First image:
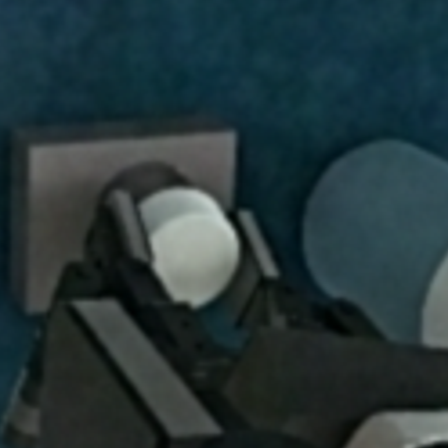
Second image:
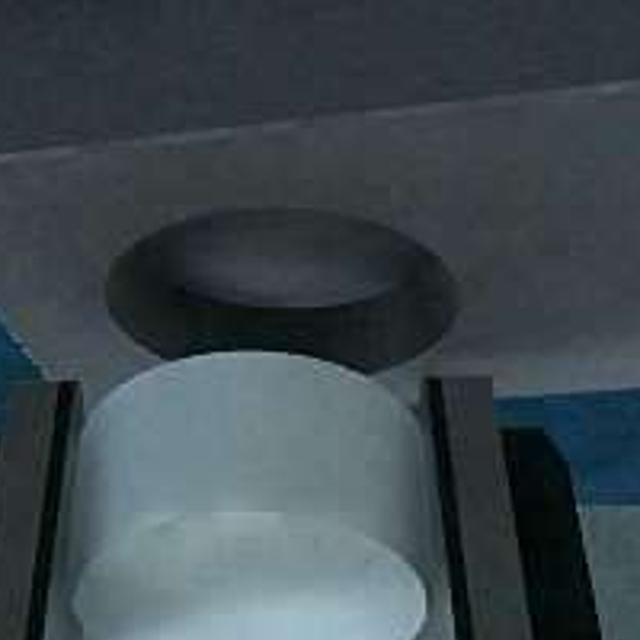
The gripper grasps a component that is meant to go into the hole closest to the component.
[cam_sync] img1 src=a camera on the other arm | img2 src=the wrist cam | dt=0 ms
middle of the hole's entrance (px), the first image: (146, 216)
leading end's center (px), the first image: (171, 237)
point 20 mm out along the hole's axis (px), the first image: (166, 235)
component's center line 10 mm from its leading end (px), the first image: (180, 253)
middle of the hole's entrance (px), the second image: (281, 304)
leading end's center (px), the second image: (252, 462)
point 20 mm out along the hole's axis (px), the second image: (276, 473)
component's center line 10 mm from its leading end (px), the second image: (251, 543)
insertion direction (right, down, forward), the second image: [0.04, -0.91, 0.42]
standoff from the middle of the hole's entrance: 19 mm
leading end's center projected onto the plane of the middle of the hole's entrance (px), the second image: (259, 301)
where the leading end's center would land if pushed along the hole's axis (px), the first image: (151, 218)

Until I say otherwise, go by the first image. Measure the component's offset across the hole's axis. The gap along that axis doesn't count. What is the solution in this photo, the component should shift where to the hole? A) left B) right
A

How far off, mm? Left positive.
-2 mm

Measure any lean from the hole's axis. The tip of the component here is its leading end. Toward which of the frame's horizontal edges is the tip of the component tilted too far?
Toward the top edge

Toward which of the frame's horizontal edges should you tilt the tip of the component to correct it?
Toward the bottom edge

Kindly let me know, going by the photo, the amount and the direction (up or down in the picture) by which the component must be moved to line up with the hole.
Up, 1 mm

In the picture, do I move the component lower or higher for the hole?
Move it higher in the picture.

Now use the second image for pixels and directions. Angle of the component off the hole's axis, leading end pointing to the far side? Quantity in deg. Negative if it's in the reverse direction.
+12

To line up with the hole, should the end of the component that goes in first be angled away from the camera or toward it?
toward
